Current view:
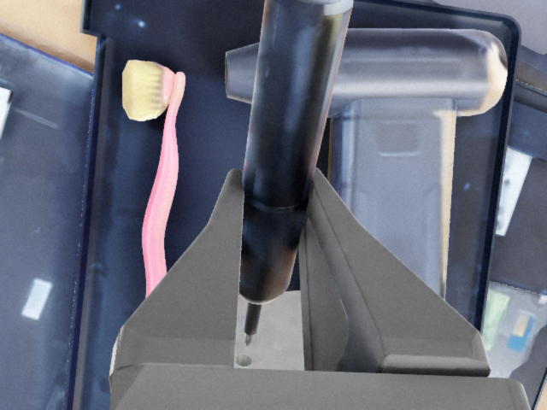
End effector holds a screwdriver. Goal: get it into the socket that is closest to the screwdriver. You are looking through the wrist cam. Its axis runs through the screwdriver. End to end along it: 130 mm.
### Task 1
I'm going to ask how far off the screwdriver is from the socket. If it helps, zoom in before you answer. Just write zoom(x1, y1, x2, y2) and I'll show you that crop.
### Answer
zoom(150, 270, 290, 410)
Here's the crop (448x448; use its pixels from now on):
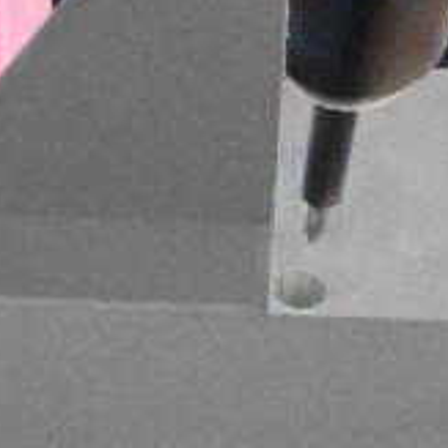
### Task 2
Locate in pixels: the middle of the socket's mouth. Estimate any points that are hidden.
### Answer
(299, 289)
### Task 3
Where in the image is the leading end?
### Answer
(312, 242)
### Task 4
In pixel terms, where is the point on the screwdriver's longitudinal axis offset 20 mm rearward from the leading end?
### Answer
(332, 132)
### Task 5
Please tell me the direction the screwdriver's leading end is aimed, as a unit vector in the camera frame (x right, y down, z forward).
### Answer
[-0.13, 0.72, 0.68]
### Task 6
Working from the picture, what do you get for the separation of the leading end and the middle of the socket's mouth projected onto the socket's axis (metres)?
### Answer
0.009
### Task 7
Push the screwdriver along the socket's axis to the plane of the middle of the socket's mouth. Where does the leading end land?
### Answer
(301, 302)
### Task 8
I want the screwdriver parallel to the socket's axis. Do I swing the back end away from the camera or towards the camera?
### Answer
Away
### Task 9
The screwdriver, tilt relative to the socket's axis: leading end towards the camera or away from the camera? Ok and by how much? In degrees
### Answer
14° away
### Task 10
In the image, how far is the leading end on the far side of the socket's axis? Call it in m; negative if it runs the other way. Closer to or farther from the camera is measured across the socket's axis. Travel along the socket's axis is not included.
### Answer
-0.002
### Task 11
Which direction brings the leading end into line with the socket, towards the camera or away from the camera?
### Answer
Away
